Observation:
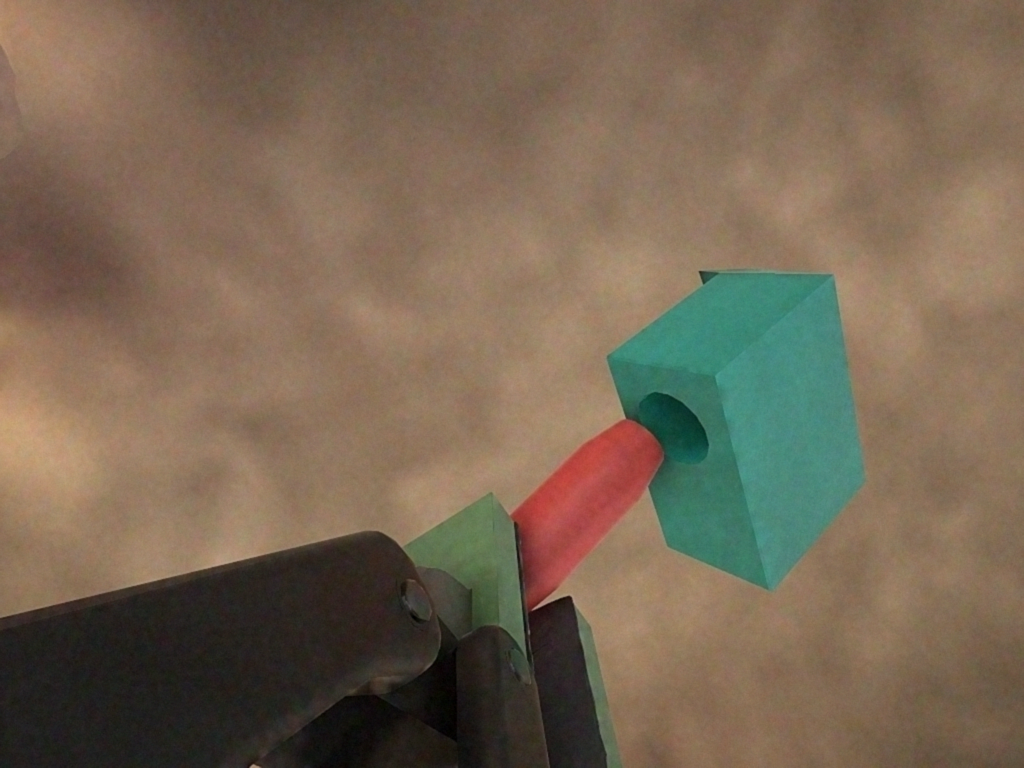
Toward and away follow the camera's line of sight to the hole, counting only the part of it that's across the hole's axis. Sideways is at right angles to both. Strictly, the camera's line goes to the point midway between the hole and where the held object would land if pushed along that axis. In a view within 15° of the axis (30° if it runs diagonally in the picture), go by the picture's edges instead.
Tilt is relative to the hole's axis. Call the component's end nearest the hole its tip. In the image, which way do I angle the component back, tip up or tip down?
Tip down
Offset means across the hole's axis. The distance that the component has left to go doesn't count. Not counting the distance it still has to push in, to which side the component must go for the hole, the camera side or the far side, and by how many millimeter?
To the camera side, 8 mm.
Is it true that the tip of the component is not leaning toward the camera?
No
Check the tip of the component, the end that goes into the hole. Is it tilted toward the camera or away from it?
Toward the camera
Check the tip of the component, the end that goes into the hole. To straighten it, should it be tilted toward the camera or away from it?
Away from it
